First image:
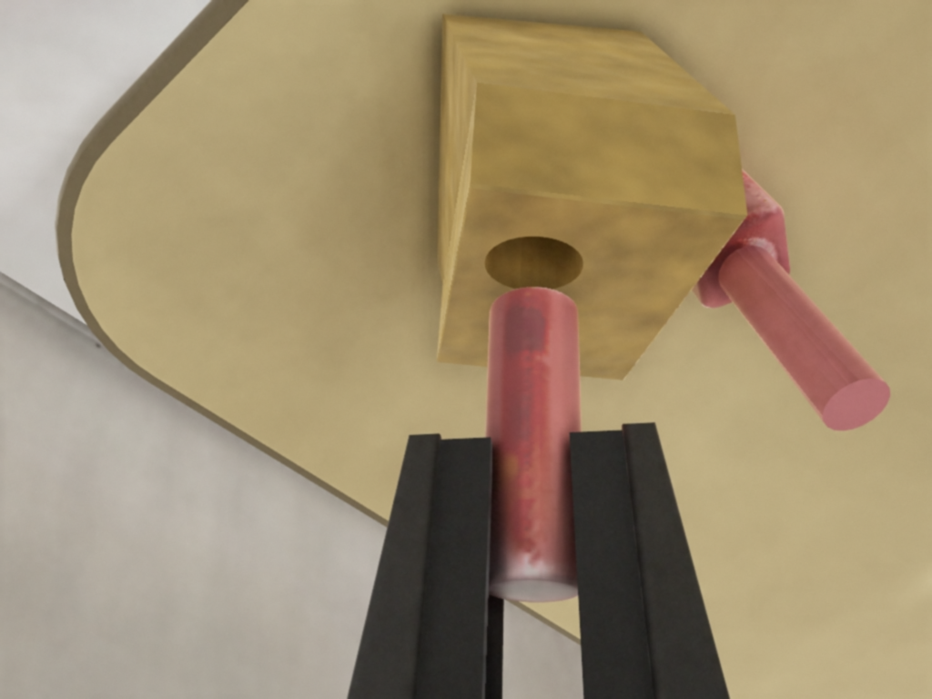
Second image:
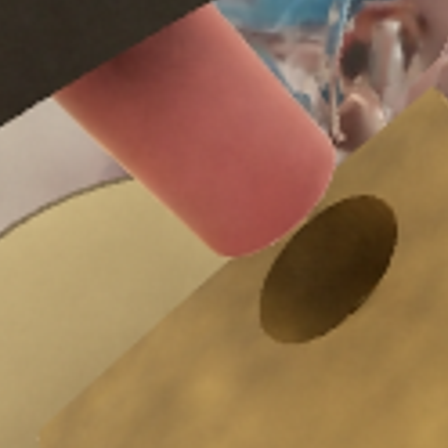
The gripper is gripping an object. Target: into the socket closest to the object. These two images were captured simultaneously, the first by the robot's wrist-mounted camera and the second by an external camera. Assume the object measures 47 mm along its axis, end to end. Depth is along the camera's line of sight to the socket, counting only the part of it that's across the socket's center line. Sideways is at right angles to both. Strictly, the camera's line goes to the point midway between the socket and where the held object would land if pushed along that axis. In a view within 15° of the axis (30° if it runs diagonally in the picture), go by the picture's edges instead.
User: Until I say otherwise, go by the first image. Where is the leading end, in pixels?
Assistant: x=533, y=306
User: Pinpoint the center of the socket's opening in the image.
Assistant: x=533, y=265
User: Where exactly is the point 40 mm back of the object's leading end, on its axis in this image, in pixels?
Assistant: x=534, y=540
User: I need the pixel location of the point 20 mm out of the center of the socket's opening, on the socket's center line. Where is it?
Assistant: x=531, y=368
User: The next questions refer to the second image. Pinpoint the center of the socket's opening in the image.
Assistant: x=325, y=267
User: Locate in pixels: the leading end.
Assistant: x=277, y=201
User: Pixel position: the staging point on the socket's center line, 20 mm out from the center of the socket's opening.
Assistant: x=186, y=144
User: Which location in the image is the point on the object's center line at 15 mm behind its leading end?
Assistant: x=177, y=92
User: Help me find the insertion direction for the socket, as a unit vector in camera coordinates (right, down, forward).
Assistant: [0.58, 0.54, 0.61]
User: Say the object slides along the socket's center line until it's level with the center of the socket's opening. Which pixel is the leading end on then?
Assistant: x=337, y=256
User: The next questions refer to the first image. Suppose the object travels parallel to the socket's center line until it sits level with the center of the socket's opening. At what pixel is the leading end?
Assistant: x=534, y=260
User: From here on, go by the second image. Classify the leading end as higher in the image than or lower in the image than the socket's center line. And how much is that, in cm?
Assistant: higher, 0.17 cm
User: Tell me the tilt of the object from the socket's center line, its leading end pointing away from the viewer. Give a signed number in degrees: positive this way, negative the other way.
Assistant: 1
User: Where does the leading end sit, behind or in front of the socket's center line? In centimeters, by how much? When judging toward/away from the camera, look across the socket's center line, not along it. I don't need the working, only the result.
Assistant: in front, 0.03 cm
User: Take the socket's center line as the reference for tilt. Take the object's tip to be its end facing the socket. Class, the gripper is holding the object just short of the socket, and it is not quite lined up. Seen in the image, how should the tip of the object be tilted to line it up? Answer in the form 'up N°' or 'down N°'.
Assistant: up 4°
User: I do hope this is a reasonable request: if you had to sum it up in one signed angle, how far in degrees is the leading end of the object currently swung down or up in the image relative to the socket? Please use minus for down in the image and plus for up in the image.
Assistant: -4°
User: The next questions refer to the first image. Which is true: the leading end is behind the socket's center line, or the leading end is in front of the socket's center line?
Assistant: in front
